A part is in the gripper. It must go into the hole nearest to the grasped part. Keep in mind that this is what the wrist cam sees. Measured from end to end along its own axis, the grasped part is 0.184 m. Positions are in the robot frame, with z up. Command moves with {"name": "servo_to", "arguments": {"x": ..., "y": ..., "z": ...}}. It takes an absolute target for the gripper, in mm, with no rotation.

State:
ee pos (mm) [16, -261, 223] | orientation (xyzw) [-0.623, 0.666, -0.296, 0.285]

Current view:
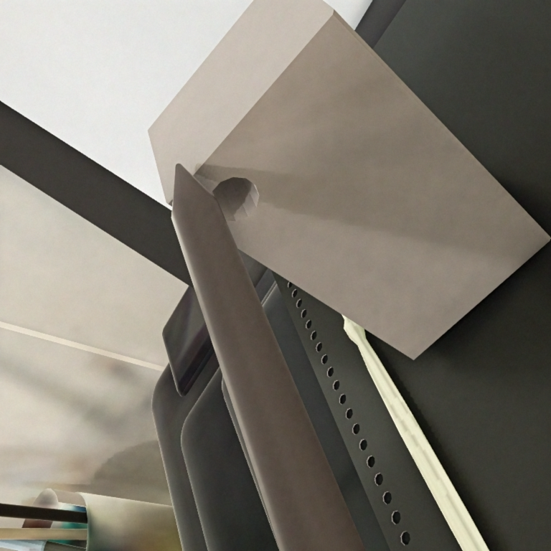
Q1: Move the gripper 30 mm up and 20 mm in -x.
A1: {"name": "servo_to", "arguments": {"x": -4, "y": -261, "z": 253}}
